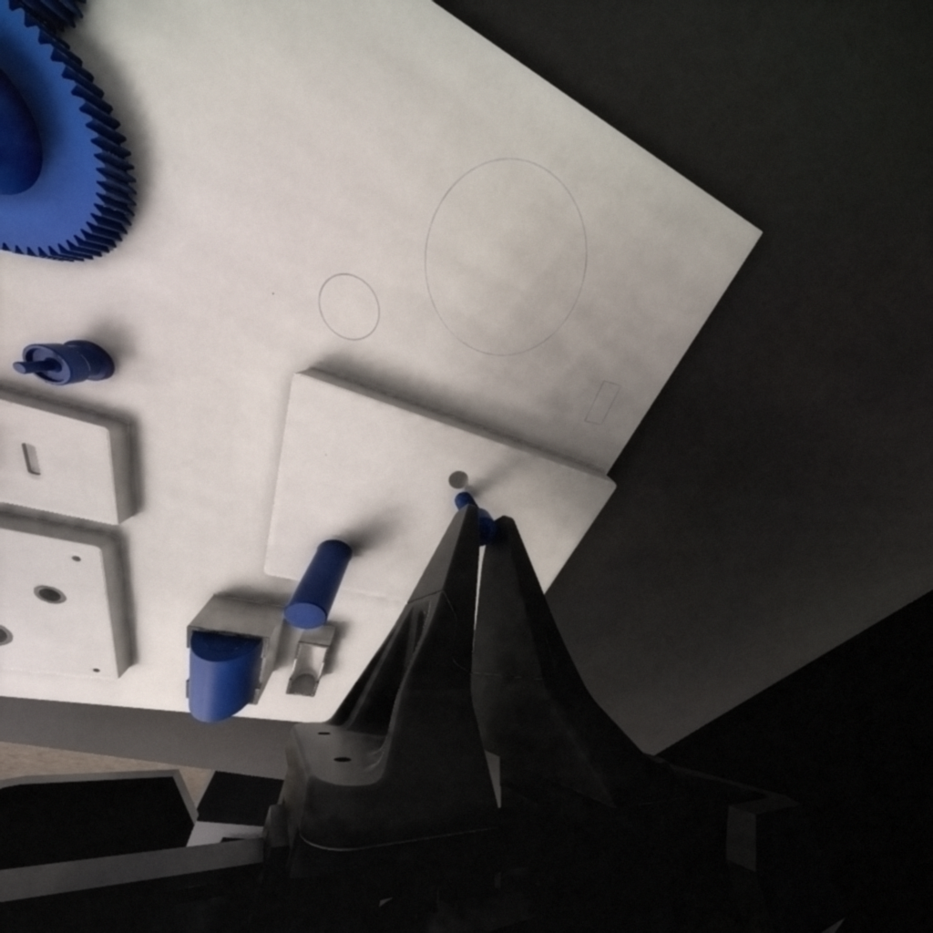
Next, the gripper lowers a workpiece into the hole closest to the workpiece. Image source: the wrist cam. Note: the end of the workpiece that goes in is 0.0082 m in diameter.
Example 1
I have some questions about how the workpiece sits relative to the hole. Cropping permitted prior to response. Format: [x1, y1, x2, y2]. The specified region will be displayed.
[430, 450, 530, 550]
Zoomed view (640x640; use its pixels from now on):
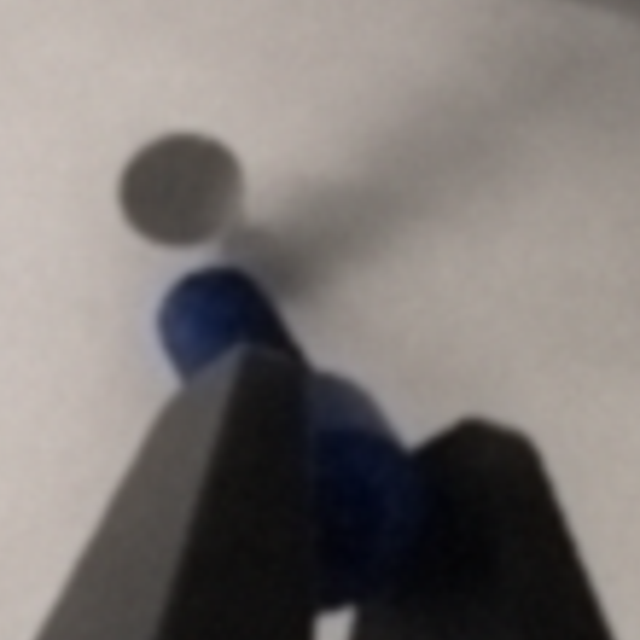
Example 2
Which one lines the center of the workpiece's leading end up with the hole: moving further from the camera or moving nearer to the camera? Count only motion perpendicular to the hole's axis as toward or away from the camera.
Nearer
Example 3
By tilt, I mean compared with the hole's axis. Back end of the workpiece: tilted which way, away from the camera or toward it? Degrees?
Toward the camera, 4°
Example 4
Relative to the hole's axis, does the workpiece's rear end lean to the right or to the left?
Right
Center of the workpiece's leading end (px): (209, 313)
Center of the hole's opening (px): (183, 192)
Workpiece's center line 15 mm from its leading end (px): (267, 413)
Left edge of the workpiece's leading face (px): (154, 326)
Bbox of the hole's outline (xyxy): [121, 136, 246, 246]
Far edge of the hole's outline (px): (191, 246)
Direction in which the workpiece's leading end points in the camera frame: [-0.26, -0.33, 0.91]
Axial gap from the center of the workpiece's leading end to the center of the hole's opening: 3 mm
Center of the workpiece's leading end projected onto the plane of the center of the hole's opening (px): (207, 294)
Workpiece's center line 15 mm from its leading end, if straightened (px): (227, 435)
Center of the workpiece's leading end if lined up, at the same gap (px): (186, 209)
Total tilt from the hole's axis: 11°
